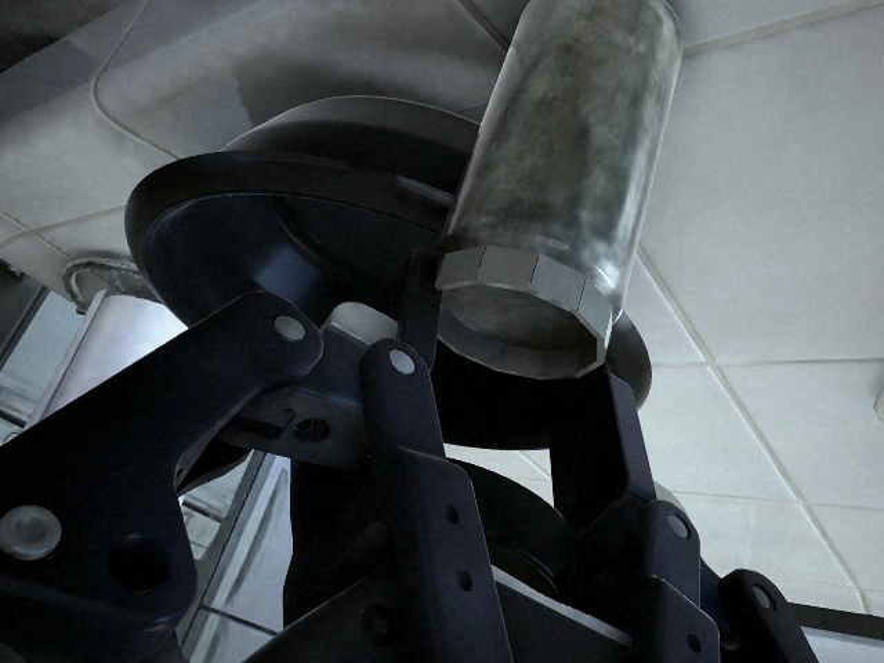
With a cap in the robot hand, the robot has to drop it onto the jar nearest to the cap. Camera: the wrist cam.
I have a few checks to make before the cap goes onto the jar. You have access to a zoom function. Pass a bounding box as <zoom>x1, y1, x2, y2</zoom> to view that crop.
<zoom>320, 253, 730, 663</zoom>
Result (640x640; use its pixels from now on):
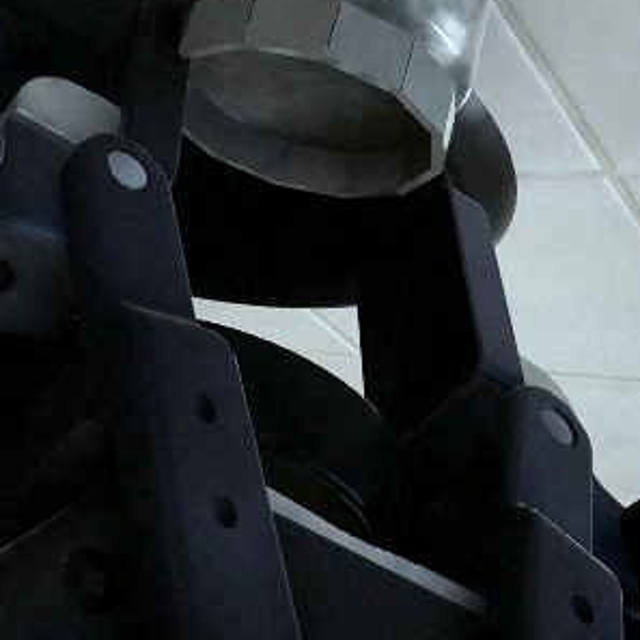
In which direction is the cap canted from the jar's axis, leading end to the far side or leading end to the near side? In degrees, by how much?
far side, 12°
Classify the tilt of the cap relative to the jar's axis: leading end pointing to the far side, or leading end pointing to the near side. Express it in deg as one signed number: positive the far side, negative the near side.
12
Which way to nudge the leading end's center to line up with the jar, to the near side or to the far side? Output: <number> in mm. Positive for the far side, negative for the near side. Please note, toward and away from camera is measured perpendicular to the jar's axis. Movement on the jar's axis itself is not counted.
-3.0
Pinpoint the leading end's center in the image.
(213, 416)
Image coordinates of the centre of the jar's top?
(296, 127)
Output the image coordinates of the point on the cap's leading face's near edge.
(239, 327)
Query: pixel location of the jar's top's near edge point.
(317, 54)
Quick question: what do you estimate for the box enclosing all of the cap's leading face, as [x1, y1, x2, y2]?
[36, 309, 400, 505]
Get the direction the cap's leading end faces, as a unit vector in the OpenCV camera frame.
[0.29, -0.74, 0.60]
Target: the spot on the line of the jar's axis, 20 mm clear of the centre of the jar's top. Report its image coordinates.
(255, 267)
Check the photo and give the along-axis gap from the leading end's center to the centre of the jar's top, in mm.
38.2 mm
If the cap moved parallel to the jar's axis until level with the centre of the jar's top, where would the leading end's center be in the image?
(295, 137)
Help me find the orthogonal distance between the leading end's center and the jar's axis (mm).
3.1 mm
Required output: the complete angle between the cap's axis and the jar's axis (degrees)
12°
